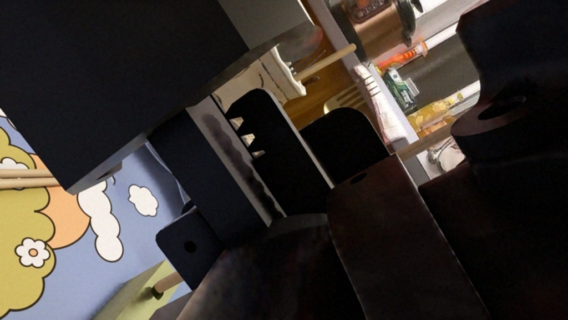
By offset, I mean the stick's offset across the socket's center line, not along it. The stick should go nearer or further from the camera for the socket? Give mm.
Further, 4.4 mm.

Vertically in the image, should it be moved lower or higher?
Lower

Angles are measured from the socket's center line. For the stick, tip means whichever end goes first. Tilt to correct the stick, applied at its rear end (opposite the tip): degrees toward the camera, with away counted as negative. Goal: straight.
-5°
